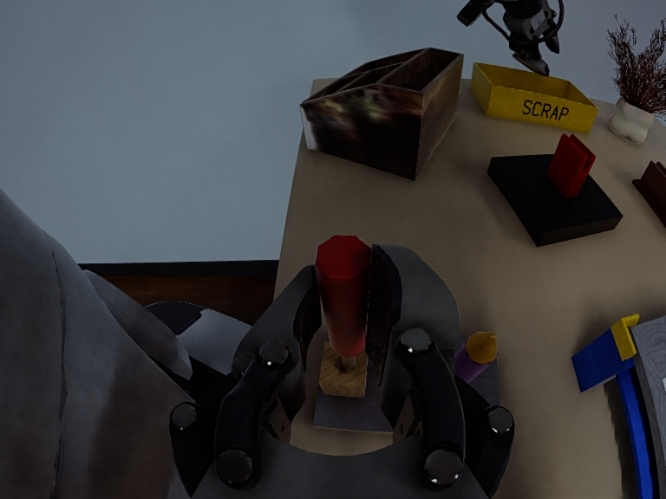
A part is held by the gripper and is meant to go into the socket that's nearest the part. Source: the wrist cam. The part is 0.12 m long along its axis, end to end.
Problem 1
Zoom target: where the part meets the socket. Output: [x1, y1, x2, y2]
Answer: [300, 310, 400, 410]
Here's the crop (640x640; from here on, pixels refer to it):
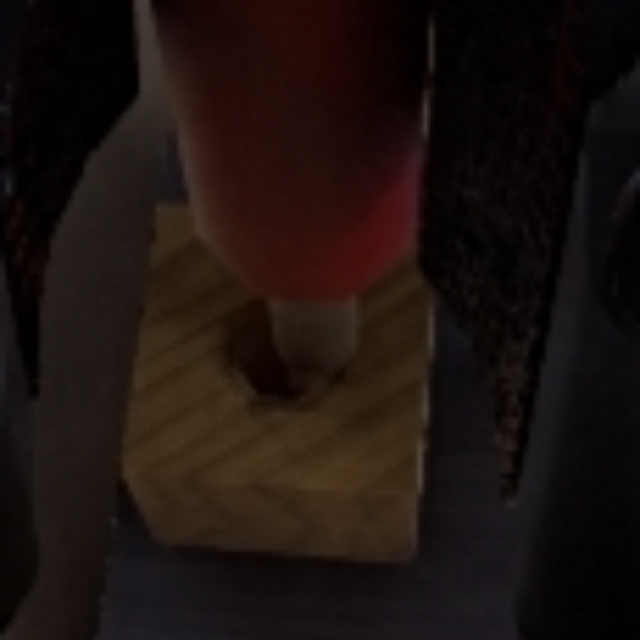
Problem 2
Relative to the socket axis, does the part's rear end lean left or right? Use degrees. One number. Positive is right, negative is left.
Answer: 1
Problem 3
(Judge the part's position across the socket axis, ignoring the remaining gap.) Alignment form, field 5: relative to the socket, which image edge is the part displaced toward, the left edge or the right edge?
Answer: Right edge
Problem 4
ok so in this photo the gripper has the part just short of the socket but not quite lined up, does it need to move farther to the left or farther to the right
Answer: farther to the left
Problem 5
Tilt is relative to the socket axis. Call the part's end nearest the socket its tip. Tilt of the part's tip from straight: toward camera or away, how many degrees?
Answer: Away, 2°
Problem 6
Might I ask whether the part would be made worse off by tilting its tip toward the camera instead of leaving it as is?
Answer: No
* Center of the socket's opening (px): (282, 346)
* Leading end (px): (315, 338)
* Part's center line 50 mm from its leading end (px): (306, 160)
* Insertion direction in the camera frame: [0.08, 0.62, 0.78]
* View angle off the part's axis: 17°
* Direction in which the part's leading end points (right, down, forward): [0.06, 0.60, 0.80]
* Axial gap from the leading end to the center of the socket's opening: 1 mm
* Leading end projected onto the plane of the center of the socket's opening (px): (316, 341)
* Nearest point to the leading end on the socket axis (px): (281, 342)
